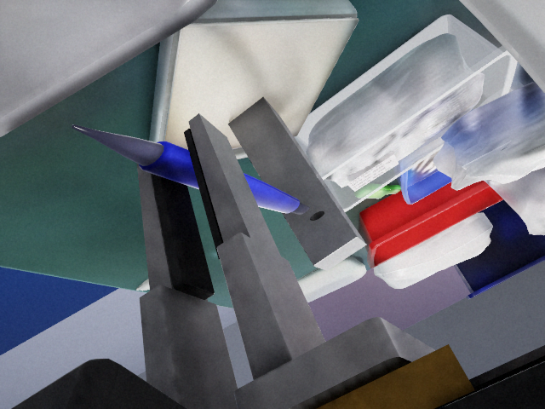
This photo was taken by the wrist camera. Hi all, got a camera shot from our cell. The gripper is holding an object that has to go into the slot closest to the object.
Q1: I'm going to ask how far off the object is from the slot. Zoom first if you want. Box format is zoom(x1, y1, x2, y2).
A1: zoom(250, 150, 350, 250)
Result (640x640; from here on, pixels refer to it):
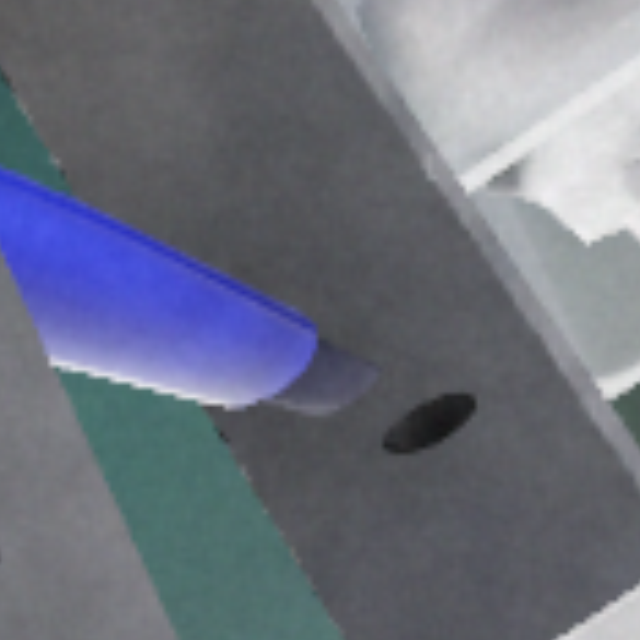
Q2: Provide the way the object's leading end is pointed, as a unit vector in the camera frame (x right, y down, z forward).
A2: [0.39, 0.13, 0.91]
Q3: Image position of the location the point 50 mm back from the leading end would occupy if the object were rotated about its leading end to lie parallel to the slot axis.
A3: [119, 230]
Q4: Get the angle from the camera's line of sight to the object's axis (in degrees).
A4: 20.1 degrees
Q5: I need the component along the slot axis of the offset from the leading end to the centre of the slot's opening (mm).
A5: 10.2 mm
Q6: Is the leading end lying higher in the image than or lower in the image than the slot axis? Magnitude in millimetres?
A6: Higher, 0.8 mm
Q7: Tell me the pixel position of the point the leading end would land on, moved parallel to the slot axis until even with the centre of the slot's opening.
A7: [387, 417]
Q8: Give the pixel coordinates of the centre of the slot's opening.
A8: [429, 423]
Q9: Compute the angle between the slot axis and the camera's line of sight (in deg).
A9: 19.4 degrees
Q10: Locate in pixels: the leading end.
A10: [351, 392]
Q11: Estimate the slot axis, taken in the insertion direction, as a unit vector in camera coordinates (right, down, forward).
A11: [0.36, 0.22, 0.91]
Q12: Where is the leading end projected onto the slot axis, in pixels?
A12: [394, 398]
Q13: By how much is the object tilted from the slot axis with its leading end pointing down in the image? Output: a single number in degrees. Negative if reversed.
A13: -5.0
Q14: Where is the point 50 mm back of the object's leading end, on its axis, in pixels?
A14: [97, 299]
